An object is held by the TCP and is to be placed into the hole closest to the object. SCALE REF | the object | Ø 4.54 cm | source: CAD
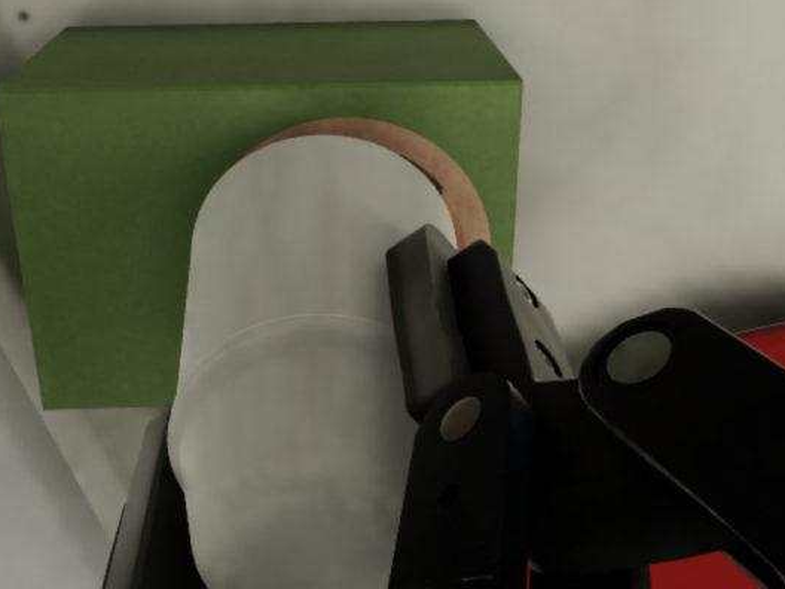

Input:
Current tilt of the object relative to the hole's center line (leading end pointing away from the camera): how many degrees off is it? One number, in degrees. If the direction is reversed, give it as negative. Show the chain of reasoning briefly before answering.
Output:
If it were straight, the object would be seen about 24° from end-on
It's seen about 31° from end-on
Its back end leans 31 - 24 = 7° away from the camera, so its leading end points toward the camera
Answer: -7
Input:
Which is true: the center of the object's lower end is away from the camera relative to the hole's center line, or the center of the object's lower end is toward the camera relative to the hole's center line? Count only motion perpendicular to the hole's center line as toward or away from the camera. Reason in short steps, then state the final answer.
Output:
Leading end at (324, 253), hole at (346, 258)
Gap along the axis ≈ 17.6 mm
Pushed straight in, it lands at (323, 215)
Its miss has a component of 44.0 px toward the camera
Scale that way ≈ 4.8 px/mm
Offset = 44.0 / 4.8 = 9.2 mm
Answer: Toward
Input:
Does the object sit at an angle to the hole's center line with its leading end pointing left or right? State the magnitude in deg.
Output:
Right, 2 degrees
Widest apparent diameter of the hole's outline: 241 px
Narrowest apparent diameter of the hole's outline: 219 px
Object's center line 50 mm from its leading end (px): (320, 453)
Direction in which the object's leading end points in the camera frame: [-0.02, -0.50, 0.87]
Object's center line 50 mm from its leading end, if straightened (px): (329, 414)
